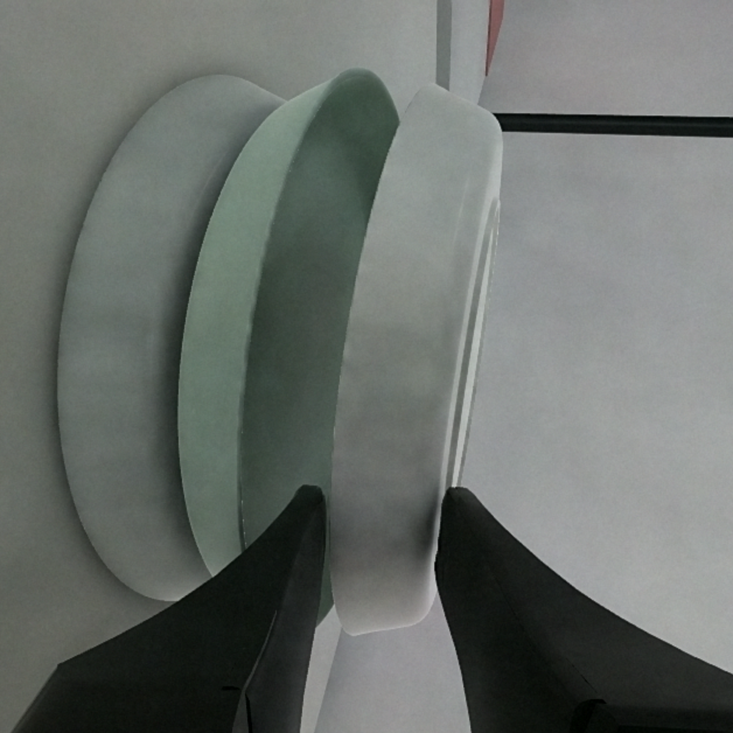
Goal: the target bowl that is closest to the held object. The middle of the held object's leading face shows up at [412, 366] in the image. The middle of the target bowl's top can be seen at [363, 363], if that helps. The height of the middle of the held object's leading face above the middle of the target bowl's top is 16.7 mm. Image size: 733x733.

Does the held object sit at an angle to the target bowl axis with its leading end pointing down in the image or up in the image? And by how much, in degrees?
up, 1°

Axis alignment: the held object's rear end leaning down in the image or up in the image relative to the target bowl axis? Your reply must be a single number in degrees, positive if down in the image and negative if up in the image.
1

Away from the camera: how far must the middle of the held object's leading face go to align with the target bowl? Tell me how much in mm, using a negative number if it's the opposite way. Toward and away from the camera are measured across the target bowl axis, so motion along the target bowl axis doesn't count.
-9.4

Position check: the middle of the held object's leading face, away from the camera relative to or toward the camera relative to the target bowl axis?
away

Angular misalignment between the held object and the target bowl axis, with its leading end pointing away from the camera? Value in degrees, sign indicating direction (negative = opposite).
1
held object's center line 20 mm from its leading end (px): [466, 374]
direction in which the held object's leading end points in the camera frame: [-0.96, -0.15, 0.24]
